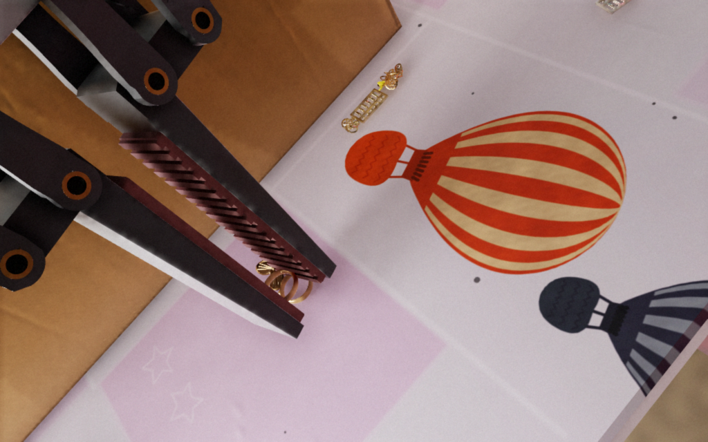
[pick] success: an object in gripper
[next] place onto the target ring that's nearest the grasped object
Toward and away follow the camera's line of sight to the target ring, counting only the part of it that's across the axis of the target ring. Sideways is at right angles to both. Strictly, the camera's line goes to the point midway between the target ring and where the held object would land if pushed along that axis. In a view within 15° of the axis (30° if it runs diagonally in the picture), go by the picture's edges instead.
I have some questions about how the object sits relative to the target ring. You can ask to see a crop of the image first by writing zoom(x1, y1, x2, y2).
zoom(240, 250, 360, 370)
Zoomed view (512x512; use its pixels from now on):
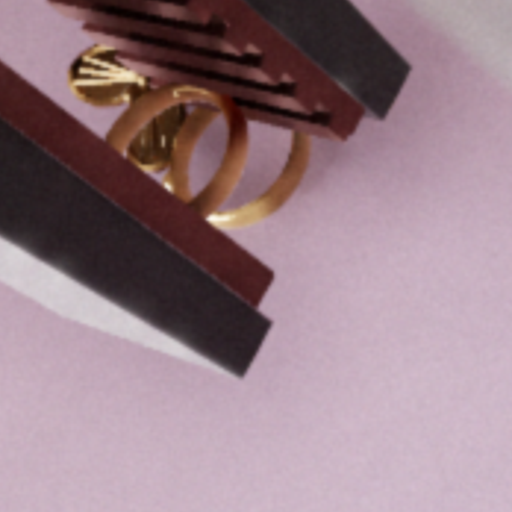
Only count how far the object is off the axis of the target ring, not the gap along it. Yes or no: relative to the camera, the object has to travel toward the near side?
No
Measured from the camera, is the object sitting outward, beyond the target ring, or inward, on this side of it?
Inward
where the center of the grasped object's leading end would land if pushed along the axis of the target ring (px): (252, 215)
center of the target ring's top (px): (228, 151)
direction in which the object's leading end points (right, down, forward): [0.41, 0.54, 0.74]
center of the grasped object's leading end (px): (180, 160)
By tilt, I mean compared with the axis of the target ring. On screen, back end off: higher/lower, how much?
Higher, 3°
